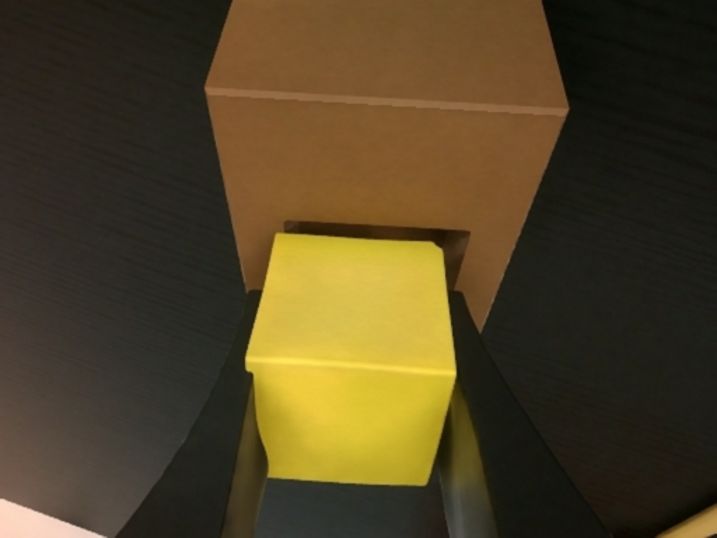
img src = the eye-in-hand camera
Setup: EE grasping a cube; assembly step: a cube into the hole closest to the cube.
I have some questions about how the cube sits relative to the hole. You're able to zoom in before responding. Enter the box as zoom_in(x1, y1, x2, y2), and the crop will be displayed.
zoom_in(190, 128, 600, 538)
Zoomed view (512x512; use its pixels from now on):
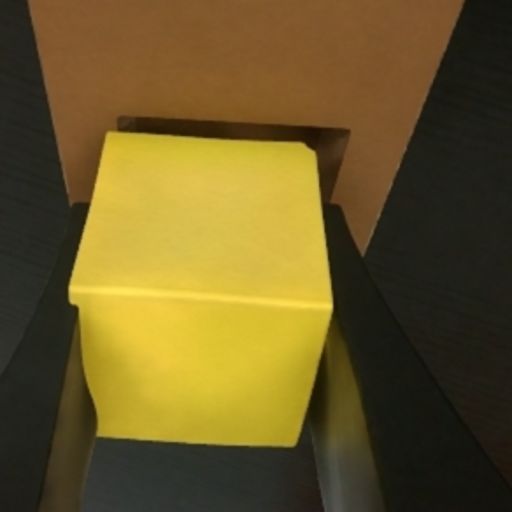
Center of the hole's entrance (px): [226, 189]
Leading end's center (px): [204, 212]
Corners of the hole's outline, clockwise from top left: [114, 114], [352, 128], [316, 250], [126, 238]
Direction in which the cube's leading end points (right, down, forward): [0.01, -0.63, 0.78]
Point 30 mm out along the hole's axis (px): [220, 344]
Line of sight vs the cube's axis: 42°
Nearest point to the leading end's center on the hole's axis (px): [225, 212]
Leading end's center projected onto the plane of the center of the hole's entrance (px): [206, 190]
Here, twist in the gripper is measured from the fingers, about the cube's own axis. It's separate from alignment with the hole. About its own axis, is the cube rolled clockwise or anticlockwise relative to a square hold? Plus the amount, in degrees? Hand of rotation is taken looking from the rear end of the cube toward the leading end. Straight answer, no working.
0°
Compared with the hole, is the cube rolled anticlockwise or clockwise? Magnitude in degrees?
Clockwise, 1°
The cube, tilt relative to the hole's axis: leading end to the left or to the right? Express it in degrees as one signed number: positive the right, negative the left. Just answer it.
-1
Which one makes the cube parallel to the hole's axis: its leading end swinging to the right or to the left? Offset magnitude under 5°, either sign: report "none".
none
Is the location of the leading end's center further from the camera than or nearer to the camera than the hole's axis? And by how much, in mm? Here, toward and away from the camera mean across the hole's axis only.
Further, 0.4 mm
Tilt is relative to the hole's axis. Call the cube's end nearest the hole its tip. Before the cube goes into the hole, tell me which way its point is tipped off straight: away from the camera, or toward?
Away
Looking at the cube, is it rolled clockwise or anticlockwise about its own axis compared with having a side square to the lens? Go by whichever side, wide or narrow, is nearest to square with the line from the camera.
Clockwise
